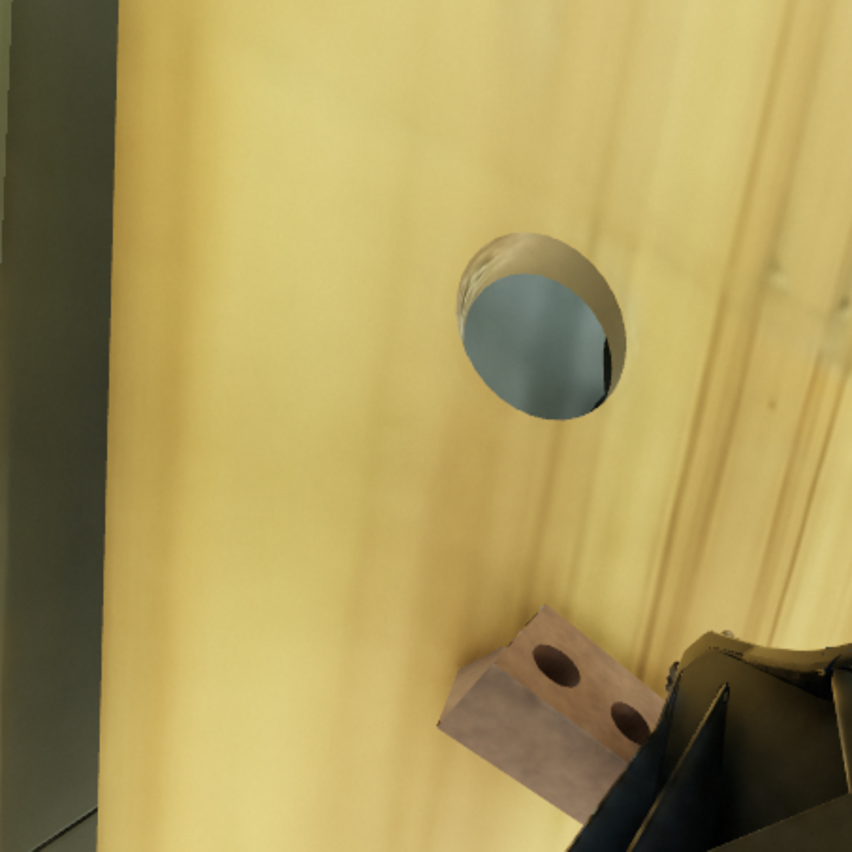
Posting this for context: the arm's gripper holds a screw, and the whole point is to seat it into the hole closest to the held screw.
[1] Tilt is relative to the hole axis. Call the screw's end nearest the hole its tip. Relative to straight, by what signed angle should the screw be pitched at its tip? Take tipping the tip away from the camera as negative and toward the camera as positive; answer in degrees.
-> +14°
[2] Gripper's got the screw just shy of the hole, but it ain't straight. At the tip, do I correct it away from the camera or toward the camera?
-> Toward
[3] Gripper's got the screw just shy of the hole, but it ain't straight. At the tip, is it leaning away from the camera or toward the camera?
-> Away
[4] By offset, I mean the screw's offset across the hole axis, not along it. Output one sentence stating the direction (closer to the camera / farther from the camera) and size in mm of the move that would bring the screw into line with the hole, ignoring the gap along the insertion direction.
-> Move it 5.1 mm closer to the camera.
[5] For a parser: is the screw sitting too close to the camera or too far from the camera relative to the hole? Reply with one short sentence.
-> It is too far from the camera.
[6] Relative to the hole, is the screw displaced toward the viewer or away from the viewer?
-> Away from the viewer
